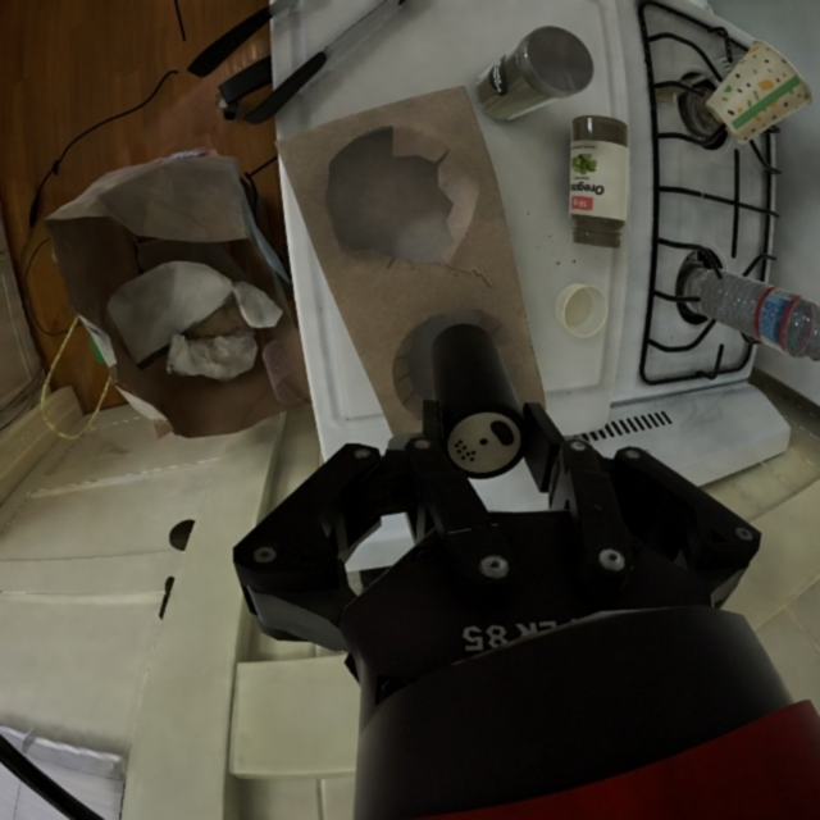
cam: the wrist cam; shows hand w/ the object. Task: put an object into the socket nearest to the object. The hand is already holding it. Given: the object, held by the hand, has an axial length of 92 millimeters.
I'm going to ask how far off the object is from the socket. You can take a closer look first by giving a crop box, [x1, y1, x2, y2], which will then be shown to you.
[310, 190, 640, 520]
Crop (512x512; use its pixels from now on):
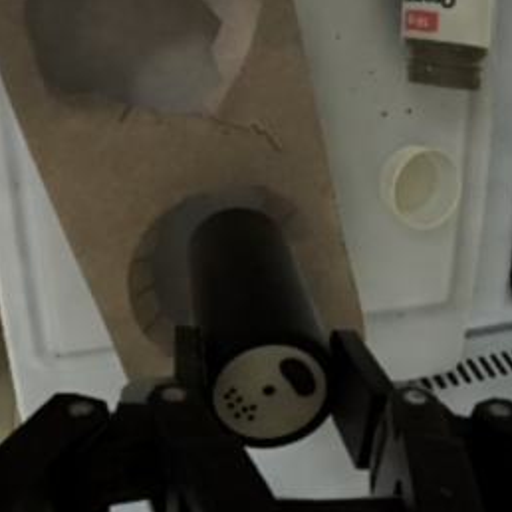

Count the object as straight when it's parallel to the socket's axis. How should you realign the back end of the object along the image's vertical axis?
Tilt it up

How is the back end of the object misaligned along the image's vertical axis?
Tilted down

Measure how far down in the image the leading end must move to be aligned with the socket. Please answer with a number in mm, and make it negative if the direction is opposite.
12.7

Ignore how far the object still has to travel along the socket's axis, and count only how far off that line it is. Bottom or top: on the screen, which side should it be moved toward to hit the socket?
bottom

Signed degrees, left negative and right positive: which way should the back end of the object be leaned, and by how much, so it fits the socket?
+10°

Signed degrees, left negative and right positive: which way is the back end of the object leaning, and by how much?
-10°
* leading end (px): [237, 256]
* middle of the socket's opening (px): [231, 281]
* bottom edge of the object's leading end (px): [234, 303]
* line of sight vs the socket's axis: 27°
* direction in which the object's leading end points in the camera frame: [0.02, -0.51, 0.86]
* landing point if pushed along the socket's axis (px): [233, 251]
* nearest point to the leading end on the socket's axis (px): [235, 286]
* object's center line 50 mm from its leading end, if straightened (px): [281, 310]
